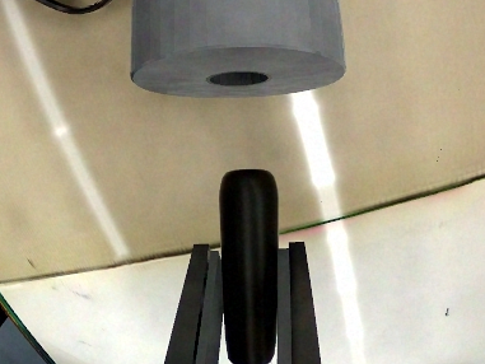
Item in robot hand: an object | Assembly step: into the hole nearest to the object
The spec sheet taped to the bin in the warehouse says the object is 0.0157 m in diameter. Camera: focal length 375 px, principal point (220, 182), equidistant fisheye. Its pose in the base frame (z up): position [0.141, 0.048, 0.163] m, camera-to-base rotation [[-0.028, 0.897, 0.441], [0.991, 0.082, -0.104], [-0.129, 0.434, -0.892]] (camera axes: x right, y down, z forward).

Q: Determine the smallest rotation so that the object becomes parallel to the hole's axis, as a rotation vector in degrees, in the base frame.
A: [0, 5, 0]
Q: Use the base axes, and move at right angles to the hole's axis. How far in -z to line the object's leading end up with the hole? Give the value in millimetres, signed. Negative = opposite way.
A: 4.7
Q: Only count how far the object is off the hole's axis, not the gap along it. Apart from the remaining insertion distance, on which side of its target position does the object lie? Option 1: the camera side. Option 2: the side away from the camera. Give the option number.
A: 1
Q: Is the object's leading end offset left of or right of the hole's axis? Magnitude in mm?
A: 1.5 mm right
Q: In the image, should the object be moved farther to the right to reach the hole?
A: No
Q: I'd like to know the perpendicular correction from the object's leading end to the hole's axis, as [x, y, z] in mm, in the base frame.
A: [2.2, -1.8, -4.7]
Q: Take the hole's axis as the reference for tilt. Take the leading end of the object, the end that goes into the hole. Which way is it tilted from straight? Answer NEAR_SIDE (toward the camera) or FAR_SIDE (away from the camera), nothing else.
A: FAR_SIDE
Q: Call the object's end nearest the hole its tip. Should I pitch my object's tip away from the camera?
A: No.
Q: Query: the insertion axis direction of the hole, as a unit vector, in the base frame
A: [-0.91, -0.11, -0.39]
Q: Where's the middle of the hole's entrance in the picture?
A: (238, 79)
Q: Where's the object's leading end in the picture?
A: (247, 170)
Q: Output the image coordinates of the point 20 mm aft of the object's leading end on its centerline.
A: (249, 245)
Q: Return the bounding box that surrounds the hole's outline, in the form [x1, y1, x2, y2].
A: [209, 72, 268, 85]
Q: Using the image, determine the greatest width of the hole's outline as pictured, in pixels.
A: 59
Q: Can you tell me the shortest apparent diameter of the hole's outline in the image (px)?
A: 13
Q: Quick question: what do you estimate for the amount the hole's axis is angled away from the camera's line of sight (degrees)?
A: 77
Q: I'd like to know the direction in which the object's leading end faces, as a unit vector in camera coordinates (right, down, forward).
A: [-0.02, -1.00, 0.04]
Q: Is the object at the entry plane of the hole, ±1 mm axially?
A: No
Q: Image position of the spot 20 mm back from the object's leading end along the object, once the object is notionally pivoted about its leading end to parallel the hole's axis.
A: (249, 244)
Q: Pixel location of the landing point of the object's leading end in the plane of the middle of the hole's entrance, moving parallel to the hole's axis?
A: (244, 74)
